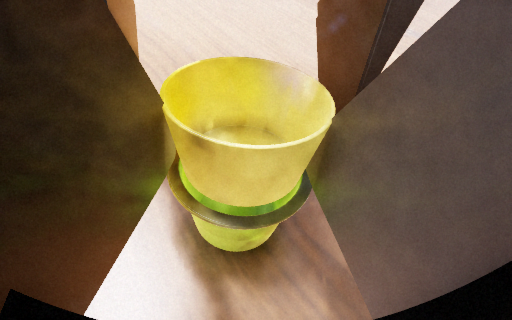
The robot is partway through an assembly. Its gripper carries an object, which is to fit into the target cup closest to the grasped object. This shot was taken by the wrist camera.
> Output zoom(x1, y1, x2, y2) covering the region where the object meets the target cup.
zoom(130, 80, 340, 290)
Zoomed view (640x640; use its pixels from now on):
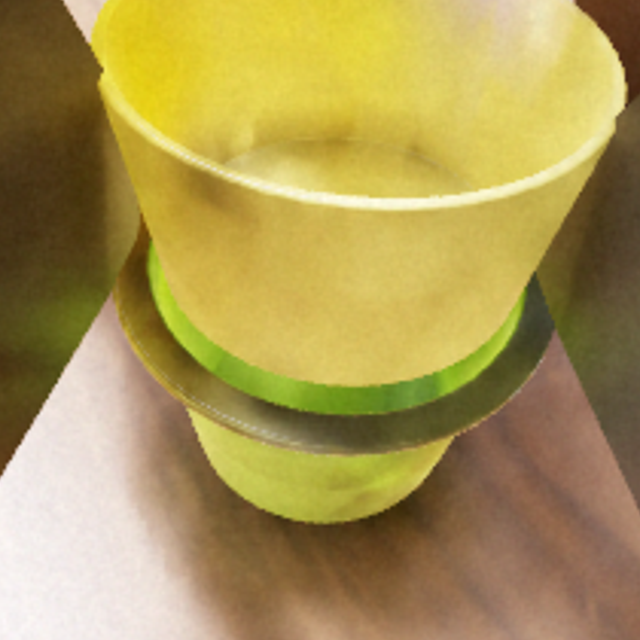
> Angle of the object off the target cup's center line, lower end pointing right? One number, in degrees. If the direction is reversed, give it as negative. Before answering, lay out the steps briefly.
Lower end at (344, 246)
20 mm back along its center line: (358, 106)
If it were straight, that would be at (360, 113)
The difference has a component of 3.0 px left
At about 9.62 px/mm, that's 3.0 / 9.62 = 0.3 mm
Its top leans asin(0.3 / 20) = 1° that way, so its lower end points right
Answer: 1
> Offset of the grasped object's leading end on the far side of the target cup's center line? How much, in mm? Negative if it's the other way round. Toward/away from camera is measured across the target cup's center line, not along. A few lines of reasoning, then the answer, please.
Lower end at (344, 246), target cup at (341, 252)
Gap along the axis ≈ 5.0 mm
Pushed straight in, it lands at (341, 273)
Its miss has a component of 21.6 px closer to the camera
Scale that way ≈ 5.87 px/mm
Offset = 21.6 / 5.87 = 3.7 mm
Answer: -3.7
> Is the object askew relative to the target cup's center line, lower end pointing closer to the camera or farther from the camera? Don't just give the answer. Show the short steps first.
If it were straight, the object would be seen about 44° from end-on
It's seen about 47° from end-on
Its top leans 47 - 44 = 3° farther from the camera, so its lower end points closer to the camera
Answer: closer
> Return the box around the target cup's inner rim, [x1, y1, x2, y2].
[149, 132, 525, 411]
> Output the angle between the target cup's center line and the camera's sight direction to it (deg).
43
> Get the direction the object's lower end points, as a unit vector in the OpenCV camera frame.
[-0.10, 0.73, 0.67]
